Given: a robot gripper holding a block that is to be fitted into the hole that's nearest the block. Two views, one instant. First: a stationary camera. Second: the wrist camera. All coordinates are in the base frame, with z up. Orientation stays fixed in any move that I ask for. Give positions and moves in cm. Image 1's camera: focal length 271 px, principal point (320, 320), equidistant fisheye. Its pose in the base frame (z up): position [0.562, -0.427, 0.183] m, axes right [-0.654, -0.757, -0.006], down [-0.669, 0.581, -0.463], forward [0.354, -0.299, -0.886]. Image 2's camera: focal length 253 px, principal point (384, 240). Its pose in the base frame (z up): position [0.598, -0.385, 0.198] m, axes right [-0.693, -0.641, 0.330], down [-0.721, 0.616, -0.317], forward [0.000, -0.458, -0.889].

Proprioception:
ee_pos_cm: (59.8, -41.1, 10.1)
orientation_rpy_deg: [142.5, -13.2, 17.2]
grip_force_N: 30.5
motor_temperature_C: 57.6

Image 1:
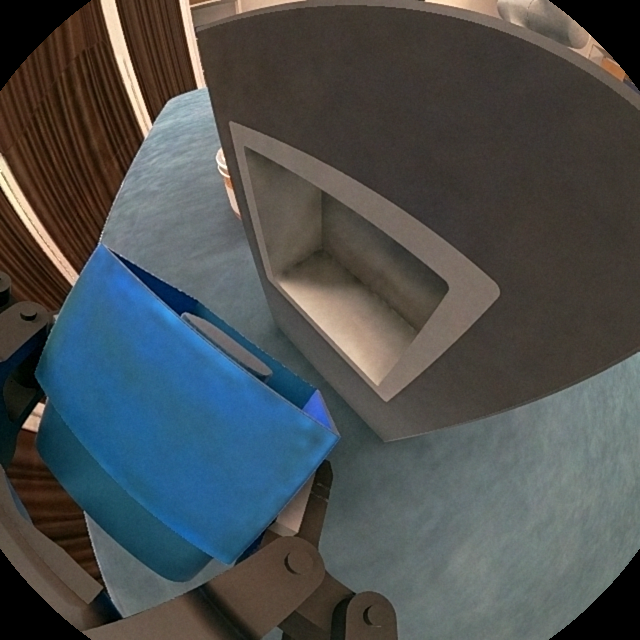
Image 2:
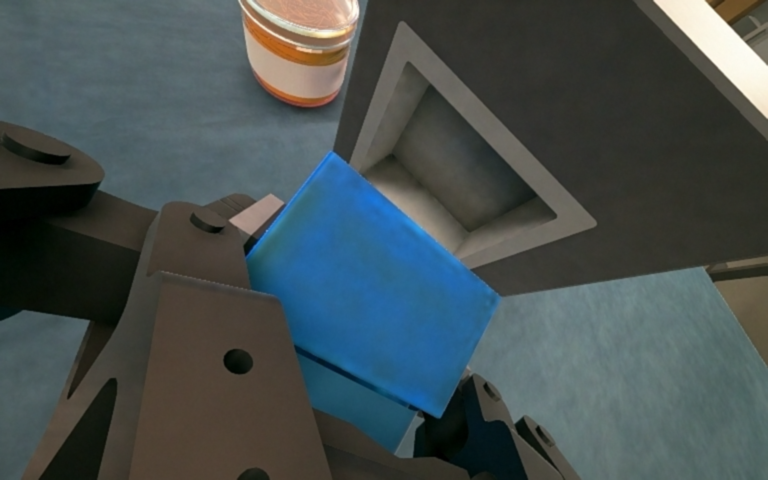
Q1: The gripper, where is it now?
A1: (59.8, -41.1, 10.1)
